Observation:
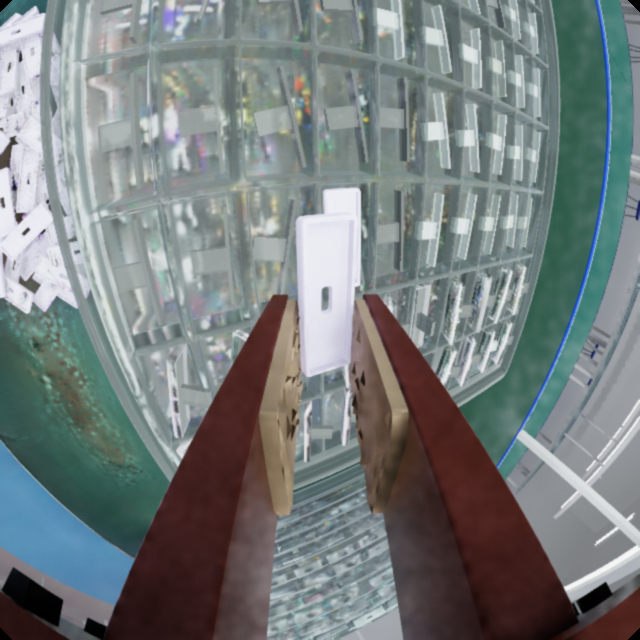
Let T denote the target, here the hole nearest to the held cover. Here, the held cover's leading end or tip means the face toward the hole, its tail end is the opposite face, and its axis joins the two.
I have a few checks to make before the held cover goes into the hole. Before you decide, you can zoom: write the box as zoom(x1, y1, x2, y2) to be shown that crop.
zoom(100, 150, 360, 410)
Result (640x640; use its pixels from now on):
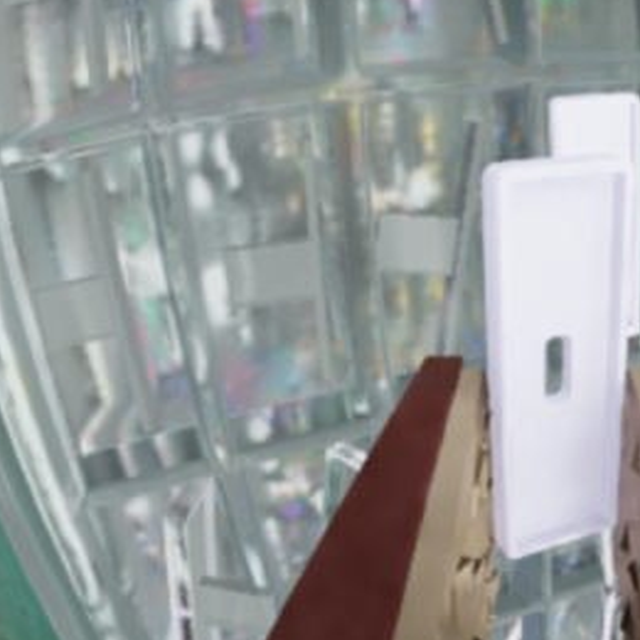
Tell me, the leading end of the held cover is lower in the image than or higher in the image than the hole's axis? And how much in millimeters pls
0 mm
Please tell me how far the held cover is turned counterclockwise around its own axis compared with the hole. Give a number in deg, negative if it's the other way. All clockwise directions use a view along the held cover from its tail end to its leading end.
-1
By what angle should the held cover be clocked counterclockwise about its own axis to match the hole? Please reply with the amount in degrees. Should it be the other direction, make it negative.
1
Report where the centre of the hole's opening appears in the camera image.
(458, 252)
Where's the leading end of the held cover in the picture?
(549, 362)
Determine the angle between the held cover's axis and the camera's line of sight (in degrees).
37°
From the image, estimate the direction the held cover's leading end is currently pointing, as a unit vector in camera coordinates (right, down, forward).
[-0.45, -0.44, 0.78]
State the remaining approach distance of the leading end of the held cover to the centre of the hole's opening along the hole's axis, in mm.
34 mm
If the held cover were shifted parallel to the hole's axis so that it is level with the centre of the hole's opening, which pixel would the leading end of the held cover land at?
(425, 260)
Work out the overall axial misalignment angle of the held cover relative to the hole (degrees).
0°
